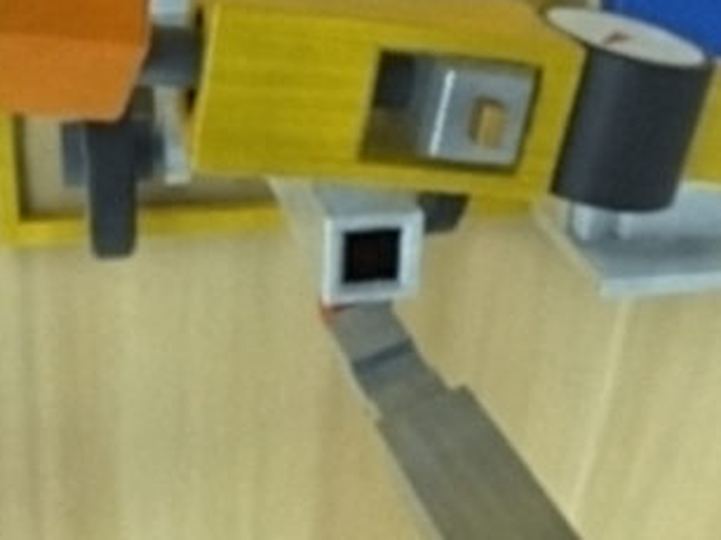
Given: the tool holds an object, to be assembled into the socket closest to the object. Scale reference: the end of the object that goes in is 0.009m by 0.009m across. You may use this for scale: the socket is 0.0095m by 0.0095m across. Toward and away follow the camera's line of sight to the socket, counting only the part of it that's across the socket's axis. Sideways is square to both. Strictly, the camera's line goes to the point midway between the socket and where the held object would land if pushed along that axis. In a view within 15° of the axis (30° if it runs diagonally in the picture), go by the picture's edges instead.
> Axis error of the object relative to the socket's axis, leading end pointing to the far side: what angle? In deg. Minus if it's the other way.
1
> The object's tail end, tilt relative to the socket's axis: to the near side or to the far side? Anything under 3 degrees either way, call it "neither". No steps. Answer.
neither
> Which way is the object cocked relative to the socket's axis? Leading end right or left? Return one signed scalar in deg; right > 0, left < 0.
-4
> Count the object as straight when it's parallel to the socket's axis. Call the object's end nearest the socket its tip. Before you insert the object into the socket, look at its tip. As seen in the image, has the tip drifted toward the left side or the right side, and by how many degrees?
The left side, 4 degrees
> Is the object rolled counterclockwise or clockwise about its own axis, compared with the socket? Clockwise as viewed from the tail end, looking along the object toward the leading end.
Counterclockwise
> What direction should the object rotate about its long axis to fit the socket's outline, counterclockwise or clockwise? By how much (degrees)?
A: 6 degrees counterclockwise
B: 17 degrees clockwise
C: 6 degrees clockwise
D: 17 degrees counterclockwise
B
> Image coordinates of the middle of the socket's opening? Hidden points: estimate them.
[373, 259]
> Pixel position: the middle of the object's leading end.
[355, 325]
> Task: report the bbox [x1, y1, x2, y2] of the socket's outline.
[340, 226, 407, 291]
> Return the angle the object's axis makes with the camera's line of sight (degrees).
33
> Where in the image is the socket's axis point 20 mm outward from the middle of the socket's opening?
[410, 323]
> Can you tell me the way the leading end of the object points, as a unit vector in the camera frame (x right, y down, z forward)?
[-0.32, -0.45, 0.83]
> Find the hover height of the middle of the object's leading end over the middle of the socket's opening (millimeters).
15.6
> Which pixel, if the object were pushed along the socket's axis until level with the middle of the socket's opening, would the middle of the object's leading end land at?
[331, 274]
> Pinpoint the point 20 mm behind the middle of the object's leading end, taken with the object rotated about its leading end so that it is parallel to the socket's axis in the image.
[394, 402]
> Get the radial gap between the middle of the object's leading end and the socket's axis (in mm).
7.0
